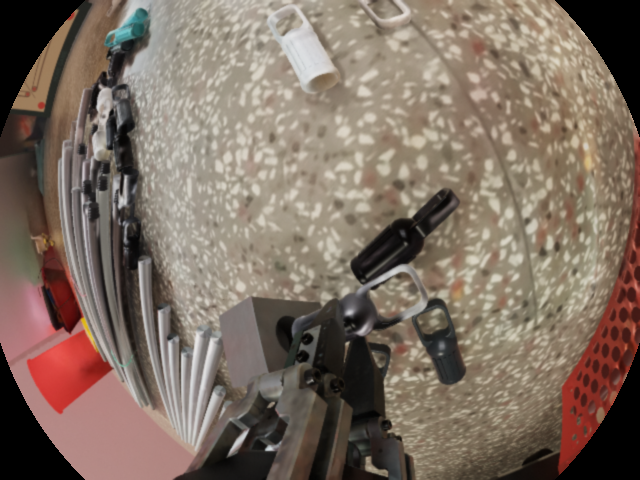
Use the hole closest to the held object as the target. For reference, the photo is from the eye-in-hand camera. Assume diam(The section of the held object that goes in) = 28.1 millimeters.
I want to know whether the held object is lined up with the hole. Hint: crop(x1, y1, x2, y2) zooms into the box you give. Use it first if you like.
crop(200, 230, 400, 430)
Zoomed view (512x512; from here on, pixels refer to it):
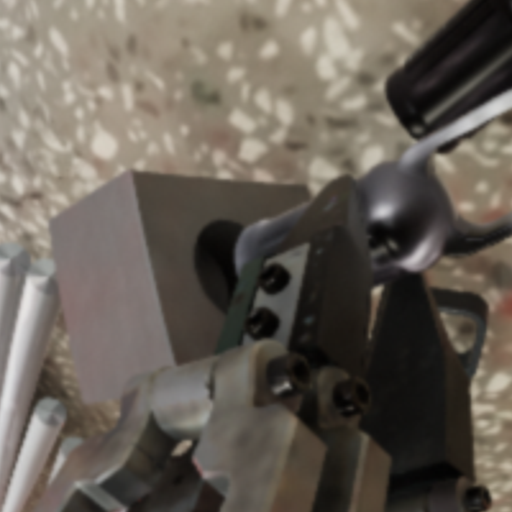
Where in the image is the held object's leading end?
(270, 274)
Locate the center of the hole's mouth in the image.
(235, 268)
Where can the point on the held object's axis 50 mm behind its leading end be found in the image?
(441, 199)
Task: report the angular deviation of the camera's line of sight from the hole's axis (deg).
48 degrees
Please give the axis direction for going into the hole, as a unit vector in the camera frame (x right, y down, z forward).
[-0.75, 0.51, 0.41]
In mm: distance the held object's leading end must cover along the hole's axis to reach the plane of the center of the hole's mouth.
8.6 mm
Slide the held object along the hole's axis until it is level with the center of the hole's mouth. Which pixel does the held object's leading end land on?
(247, 283)
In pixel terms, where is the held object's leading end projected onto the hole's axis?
(258, 259)
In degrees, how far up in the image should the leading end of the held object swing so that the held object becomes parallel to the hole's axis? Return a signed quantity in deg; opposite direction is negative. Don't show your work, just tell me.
0
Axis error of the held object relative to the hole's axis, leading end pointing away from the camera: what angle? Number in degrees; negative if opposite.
-5
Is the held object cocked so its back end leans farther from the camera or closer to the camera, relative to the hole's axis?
farther
